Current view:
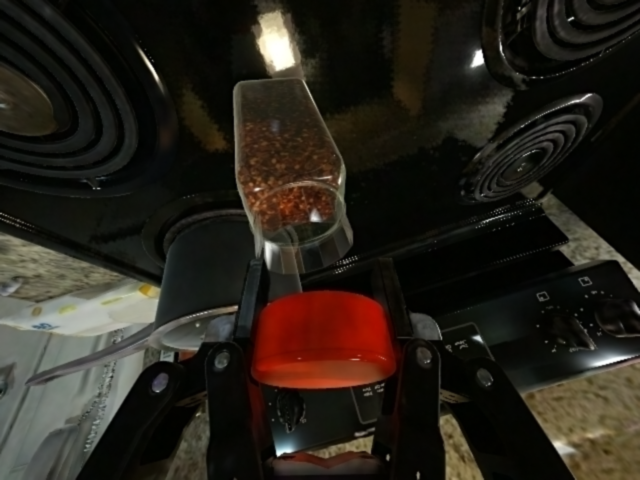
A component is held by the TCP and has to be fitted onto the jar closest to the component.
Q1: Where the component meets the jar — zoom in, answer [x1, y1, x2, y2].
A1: [190, 210, 450, 470]
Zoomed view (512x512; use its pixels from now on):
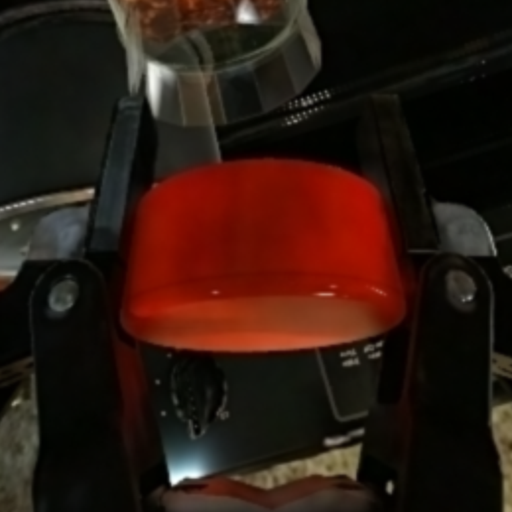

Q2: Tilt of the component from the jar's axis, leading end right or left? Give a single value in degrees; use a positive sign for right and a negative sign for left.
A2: 11

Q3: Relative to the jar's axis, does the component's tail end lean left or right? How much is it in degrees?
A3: 11° left

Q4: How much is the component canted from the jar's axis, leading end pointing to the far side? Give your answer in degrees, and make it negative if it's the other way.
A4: 10

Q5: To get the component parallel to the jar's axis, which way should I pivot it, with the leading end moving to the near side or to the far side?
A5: near side

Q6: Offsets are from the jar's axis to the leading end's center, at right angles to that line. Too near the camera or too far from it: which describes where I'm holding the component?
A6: Too far from it.

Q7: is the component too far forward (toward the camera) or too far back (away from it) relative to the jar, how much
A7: too far back, 8 mm
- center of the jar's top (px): (230, 81)
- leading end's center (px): (259, 218)
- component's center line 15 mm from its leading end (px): (262, 289)
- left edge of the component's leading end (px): (141, 226)
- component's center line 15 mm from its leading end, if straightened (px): (276, 289)
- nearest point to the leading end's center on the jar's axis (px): (261, 209)
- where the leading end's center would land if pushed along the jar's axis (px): (231, 96)
